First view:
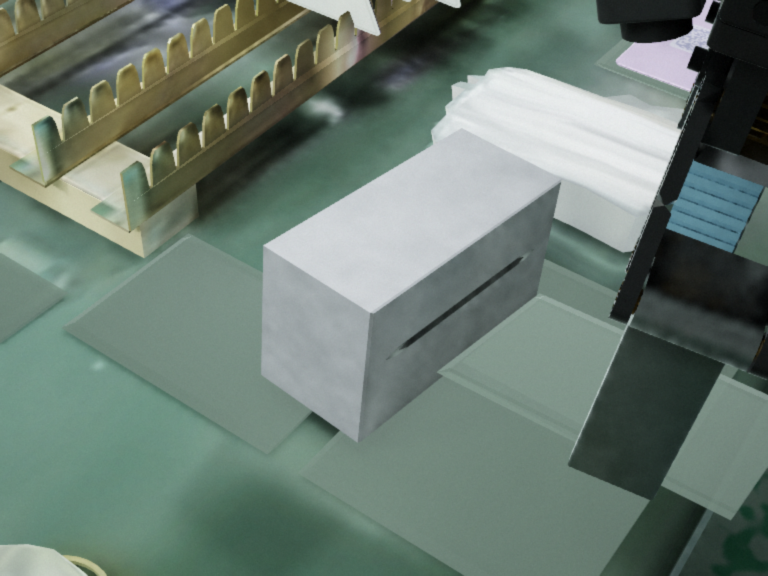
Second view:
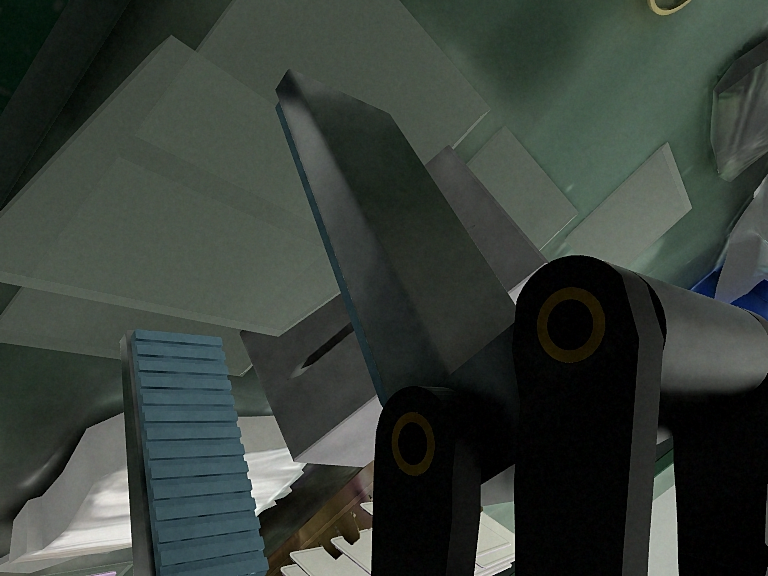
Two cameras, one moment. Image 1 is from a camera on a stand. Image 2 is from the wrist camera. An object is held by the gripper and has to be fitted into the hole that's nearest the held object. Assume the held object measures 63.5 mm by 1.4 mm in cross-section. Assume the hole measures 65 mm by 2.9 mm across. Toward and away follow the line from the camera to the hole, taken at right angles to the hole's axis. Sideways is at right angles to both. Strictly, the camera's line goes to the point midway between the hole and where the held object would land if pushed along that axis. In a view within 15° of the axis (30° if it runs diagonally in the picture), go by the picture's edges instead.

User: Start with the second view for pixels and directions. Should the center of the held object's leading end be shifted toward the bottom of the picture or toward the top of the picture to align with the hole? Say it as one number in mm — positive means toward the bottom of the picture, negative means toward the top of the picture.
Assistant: +3

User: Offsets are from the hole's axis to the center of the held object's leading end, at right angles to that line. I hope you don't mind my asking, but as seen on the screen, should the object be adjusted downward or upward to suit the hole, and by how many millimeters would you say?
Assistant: Downward, 3 mm
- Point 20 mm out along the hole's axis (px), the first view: [516, 331]
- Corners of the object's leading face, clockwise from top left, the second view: [280, 333], [439, 221], [440, 224], [281, 336]
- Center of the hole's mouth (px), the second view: [376, 306]

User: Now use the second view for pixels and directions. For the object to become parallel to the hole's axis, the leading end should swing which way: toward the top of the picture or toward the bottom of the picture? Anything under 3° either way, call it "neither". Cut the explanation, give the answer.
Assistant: Down

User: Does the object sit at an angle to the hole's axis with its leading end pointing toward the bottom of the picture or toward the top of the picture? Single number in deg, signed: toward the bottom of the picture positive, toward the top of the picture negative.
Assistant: -5.5
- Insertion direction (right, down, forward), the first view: [-0.76, -0.46, 0.46]
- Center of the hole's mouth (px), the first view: [464, 300]
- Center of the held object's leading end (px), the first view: [491, 330]

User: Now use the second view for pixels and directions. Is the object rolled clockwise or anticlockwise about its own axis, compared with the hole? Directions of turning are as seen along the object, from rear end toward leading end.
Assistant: Clockwise

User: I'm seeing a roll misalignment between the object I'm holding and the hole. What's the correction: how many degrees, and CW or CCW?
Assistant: 8.4° CCW
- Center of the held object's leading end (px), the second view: [355, 282]
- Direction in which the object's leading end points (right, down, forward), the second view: [0.52, 0.20, 0.83]

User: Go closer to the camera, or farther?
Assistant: Closer.

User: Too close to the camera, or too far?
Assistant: Too far.
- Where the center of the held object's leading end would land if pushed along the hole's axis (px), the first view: [460, 311]
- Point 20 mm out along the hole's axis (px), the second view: [341, 287]
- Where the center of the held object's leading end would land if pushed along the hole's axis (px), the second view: [376, 294]
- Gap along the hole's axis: 12 mm
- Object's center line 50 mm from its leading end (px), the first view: [636, 398]
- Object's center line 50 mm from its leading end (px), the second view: [230, 235]
